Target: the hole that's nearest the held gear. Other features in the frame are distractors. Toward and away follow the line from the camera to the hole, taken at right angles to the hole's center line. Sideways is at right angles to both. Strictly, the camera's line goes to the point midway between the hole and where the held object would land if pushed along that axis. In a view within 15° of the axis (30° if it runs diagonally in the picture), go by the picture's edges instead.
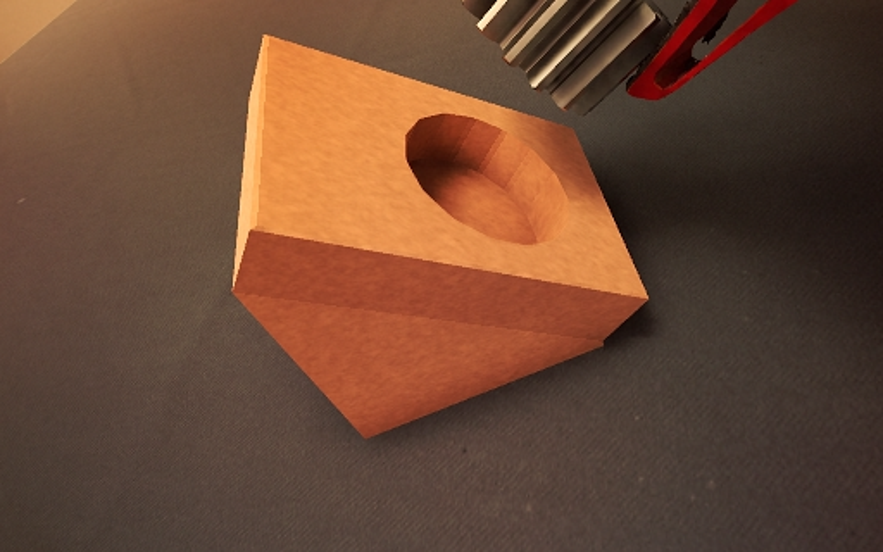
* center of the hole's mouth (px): (490, 174)
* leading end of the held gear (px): (525, 48)
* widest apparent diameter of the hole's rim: 183 px
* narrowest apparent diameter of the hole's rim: 100 px
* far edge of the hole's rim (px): (512, 135)
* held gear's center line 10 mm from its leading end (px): (557, 14)
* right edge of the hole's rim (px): (568, 222)
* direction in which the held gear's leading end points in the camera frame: [-0.63, 0.56, 0.54]
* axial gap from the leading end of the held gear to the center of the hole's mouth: 22 mm
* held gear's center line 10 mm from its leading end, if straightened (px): (548, 9)
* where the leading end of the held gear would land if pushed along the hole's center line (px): (483, 122)
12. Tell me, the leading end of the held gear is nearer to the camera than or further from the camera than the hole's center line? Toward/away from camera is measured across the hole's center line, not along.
further
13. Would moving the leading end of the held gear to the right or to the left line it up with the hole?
right
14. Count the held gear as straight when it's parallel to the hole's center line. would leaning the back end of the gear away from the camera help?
no
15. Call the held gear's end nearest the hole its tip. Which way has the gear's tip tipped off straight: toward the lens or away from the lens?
Toward the lens, by 9°.
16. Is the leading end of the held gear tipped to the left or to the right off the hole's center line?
left
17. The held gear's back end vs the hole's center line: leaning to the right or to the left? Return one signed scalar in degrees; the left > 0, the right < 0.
-13
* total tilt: 16 degrees
